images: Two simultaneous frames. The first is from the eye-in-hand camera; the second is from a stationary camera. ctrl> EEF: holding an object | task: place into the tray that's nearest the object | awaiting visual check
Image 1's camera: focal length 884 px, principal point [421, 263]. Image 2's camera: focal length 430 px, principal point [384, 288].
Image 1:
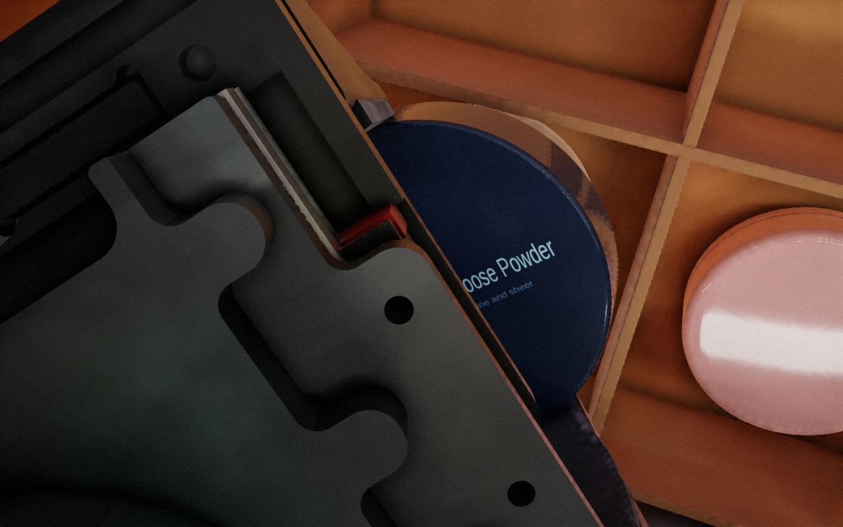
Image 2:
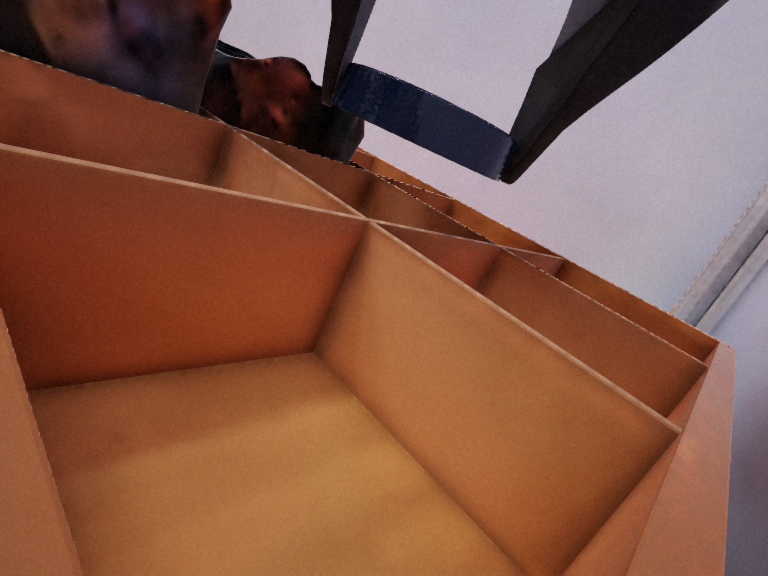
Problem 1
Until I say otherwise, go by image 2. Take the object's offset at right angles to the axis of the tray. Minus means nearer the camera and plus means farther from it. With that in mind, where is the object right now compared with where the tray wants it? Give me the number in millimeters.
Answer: -13.2 mm

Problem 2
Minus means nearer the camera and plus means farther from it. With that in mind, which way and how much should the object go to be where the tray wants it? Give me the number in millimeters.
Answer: +13.2 mm

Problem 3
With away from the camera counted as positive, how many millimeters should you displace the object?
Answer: 13.2 mm

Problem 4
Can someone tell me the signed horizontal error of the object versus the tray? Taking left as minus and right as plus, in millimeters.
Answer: +8.6 mm
